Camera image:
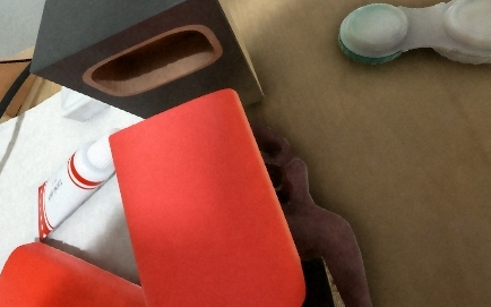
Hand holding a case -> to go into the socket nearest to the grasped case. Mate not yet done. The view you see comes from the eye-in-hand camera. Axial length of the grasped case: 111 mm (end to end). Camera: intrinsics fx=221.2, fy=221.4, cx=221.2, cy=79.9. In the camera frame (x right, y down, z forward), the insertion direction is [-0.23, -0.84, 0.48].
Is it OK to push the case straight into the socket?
No. Swing the case's tail end 9° left and 13° closer to the camera, pivoting on its leading end. Shift the case 4.3 mm left and 1.0 mm farther from the camera. Then guide it straight in.

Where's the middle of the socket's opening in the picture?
(155, 66)

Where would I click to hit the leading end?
(174, 114)

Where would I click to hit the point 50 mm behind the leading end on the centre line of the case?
(230, 296)

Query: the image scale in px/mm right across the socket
2.9

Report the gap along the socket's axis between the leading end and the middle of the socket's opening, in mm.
19.9 mm

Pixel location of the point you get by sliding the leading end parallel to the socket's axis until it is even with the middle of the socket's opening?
(167, 63)

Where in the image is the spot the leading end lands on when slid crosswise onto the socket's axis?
(160, 118)
